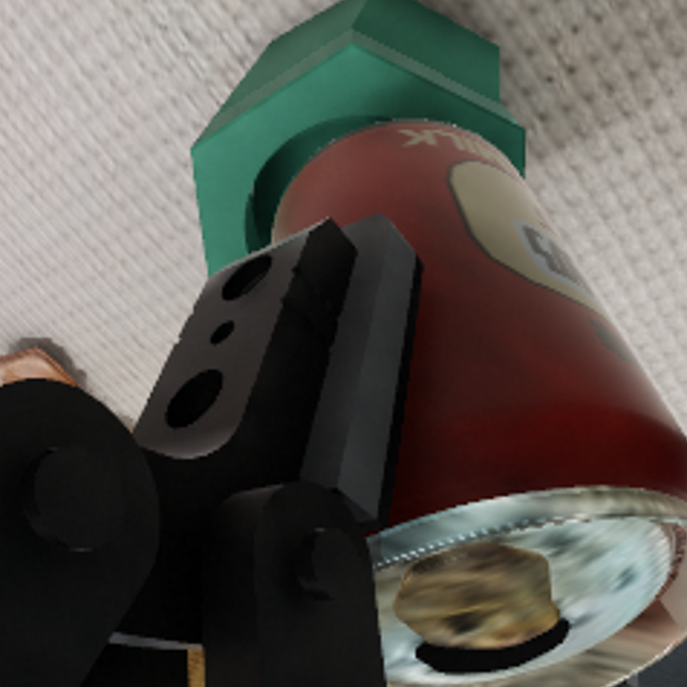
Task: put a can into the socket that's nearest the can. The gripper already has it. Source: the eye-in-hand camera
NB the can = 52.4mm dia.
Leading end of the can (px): (404, 240)
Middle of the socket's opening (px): (363, 231)
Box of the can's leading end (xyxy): [272, 117, 531, 343]
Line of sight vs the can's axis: 31°
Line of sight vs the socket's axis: 23°
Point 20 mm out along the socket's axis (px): (367, 270)
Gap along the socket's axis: 18.9 mm
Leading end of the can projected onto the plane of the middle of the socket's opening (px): (397, 207)
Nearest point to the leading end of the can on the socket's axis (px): (366, 268)
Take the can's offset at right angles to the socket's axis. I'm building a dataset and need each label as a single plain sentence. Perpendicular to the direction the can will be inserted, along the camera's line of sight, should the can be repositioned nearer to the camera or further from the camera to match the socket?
It should be repositioned further from the camera.
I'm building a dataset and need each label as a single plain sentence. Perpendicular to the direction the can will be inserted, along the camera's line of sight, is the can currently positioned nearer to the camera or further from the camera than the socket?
It is positioned nearer to the camera.
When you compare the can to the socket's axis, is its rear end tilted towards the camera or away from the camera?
Away
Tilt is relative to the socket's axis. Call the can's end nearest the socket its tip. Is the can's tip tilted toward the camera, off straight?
Yes.
